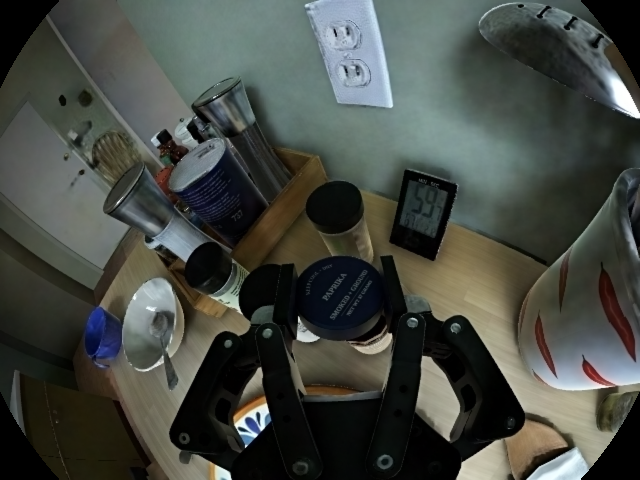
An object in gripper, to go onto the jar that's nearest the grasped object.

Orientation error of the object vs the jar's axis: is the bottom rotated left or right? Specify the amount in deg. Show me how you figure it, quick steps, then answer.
Bottom at (340, 301)
10 mm back along its center line: (338, 291)
If it were straight, that would be at (335, 296)
The difference has a component of 3.0 px right
At about 1.81 px/mm, that's 3.0 / 1.81 = 1.7 mm
Its upper end leans asin(1.7 / 10) = 10° that way, so its bottom points left
=> left, 10°
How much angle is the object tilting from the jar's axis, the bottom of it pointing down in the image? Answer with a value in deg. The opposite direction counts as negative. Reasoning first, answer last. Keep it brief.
Bottom at (340, 301)
10 mm back along its center line: (338, 291)
If it were straight, that would be at (335, 296)
The difference has a component of 4.7 px up in the image
At about 1.73 px/mm, that's 4.7 / 1.73 = 2.7 mm
Its upper end leans asin(2.7 / 10) = 16° that way, so its bottom points down in the image
=> 16
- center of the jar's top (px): (358, 309)
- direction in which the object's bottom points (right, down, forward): [0.12, 0.74, 0.66]
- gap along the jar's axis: 24.3 mm
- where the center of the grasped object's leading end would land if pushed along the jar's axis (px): (348, 311)
